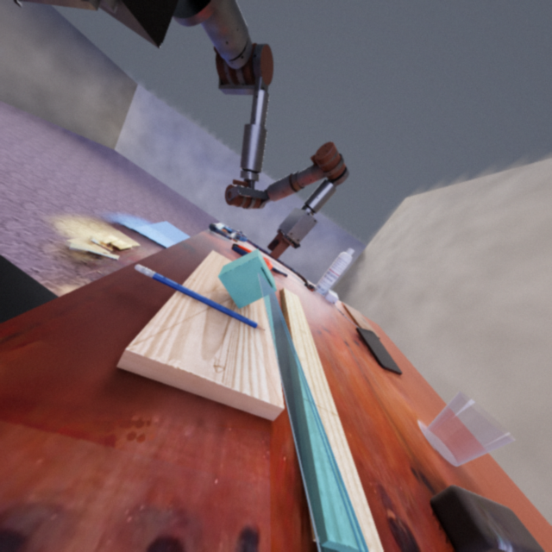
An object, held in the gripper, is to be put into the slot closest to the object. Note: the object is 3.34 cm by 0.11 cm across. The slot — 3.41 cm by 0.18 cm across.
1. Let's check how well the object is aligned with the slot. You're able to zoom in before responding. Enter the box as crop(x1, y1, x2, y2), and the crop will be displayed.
crop(210, 240, 310, 340)
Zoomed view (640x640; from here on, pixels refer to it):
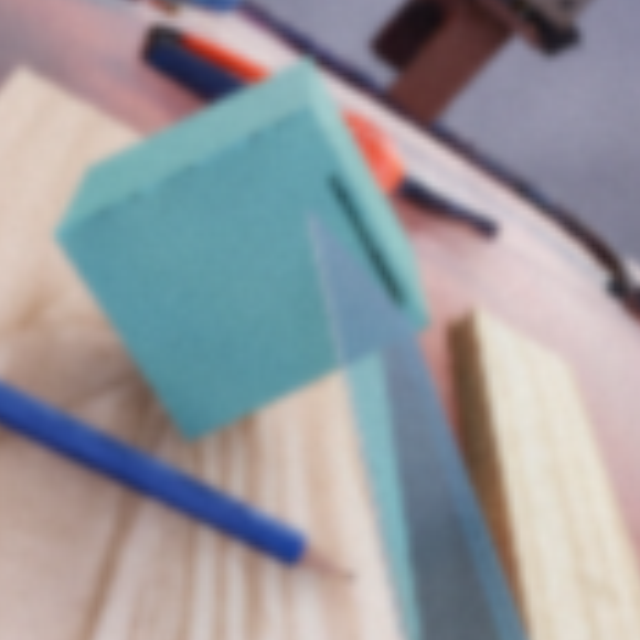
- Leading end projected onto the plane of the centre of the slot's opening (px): (356, 241)
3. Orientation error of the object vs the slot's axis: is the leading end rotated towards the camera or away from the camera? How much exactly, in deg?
0°
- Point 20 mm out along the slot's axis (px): (372, 278)
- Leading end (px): (359, 268)
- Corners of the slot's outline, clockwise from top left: (326, 176), (334, 172), (405, 303), (398, 307)
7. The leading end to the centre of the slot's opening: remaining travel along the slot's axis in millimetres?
Hard to tell at this size: about 4 to 32 mm. A closer look would settle it.
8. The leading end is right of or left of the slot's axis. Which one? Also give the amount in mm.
2.2 mm left
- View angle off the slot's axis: 22°
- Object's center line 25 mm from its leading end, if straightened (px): (365, 320)
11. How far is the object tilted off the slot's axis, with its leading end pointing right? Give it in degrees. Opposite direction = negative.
-4
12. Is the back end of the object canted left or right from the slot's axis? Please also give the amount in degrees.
4° right
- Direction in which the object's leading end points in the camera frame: [-0.16, -0.34, 0.93]
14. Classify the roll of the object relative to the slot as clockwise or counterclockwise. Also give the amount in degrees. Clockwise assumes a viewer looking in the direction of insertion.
12° counterclockwise
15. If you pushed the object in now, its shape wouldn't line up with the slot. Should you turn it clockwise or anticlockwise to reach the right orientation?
Turn it clockwise.
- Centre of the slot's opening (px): (367, 241)
